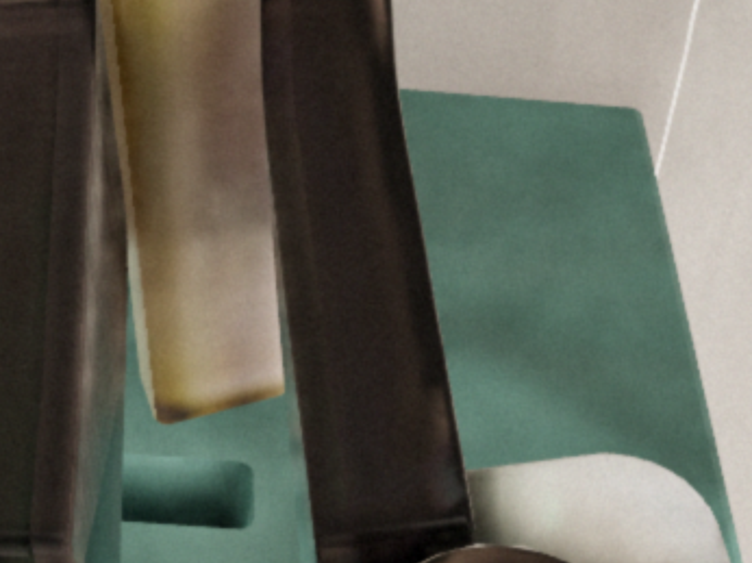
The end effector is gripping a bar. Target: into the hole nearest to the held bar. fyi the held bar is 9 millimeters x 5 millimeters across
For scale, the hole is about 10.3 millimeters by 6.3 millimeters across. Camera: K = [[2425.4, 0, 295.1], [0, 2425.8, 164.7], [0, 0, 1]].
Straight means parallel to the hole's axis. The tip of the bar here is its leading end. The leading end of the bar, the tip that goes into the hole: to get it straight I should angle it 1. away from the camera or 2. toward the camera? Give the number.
2
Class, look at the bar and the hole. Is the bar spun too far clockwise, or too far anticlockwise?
anticlockwise
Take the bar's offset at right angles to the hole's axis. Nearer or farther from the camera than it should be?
farther
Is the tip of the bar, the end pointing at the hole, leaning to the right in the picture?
Yes
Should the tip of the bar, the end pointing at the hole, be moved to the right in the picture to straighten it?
No
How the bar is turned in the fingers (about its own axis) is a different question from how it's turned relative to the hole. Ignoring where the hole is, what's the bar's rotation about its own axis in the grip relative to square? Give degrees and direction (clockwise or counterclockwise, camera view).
15° counterclockwise
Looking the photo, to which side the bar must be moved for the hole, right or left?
Left
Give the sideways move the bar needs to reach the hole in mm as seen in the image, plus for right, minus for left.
-1.8 mm
